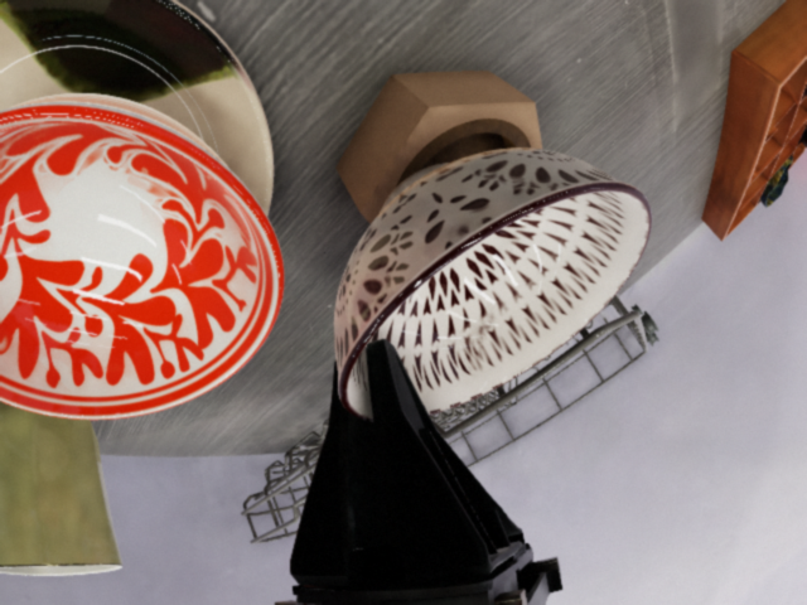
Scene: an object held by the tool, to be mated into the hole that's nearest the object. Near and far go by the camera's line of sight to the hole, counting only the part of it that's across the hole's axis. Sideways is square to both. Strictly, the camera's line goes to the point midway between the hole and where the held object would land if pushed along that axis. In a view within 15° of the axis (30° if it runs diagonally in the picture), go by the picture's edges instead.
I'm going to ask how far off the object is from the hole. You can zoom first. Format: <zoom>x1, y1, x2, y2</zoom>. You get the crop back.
<zoom>230, 60, 570, 400</zoom>
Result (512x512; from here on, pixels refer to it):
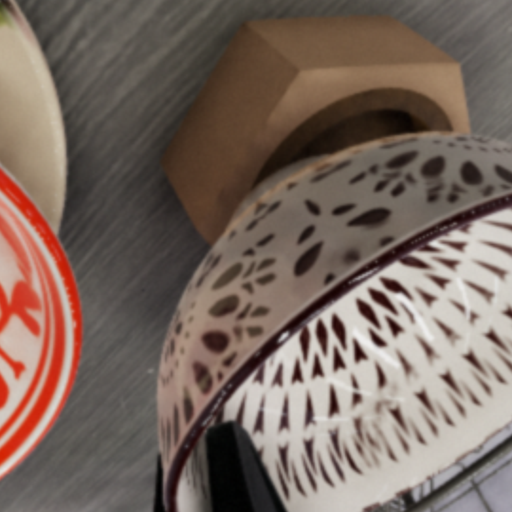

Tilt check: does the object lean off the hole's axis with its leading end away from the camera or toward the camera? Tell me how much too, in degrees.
away, 1°

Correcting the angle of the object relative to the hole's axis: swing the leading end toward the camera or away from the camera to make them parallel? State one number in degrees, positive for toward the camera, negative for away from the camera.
1

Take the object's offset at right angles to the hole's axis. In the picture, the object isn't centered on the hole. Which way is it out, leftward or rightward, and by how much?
Leftward, 16.6 mm

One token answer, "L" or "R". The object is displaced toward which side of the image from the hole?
L

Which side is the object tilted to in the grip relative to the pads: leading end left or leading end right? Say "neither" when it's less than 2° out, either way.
left
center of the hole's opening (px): (357, 196)
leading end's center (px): (304, 228)
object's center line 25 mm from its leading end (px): (350, 293)
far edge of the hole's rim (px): (388, 241)
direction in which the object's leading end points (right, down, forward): [-0.40, -0.76, 0.52]
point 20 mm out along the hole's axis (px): (397, 244)
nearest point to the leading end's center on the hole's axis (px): (360, 199)
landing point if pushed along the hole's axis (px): (301, 224)
